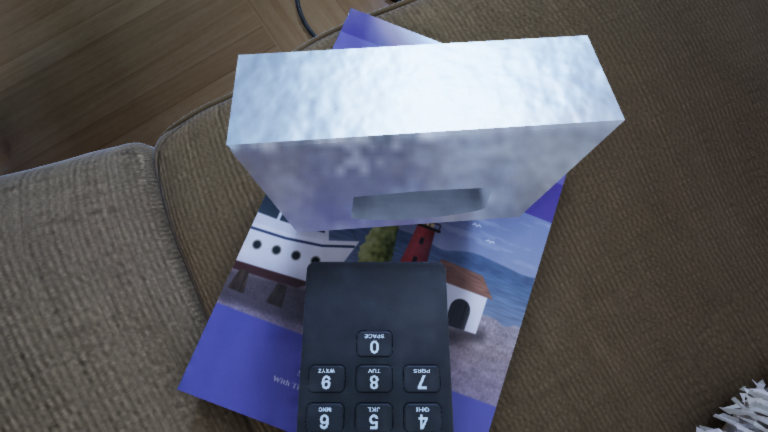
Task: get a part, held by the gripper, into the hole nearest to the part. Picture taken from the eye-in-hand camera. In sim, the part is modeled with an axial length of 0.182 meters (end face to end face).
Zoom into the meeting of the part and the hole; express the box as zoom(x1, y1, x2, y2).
zoom(190, 12, 610, 432)
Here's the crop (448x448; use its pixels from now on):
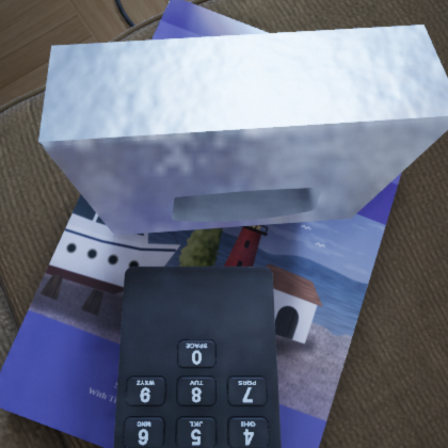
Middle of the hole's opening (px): (245, 207)
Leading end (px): (199, 268)
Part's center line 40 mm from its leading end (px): (198, 406)
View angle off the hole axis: 67.2°
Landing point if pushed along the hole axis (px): (196, 217)
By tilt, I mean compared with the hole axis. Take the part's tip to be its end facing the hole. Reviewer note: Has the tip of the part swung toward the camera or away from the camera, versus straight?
The tip has swung 5.5° toward the camera.
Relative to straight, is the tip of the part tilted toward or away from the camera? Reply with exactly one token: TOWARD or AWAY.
TOWARD
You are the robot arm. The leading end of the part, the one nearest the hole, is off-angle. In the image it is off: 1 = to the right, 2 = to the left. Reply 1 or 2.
1
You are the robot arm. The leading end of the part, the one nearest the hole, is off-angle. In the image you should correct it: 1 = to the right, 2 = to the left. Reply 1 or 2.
2
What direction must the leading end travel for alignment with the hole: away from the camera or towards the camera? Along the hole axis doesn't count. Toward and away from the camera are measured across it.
Towards
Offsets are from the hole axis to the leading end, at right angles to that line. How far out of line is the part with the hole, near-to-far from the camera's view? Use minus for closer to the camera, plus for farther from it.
+5 mm
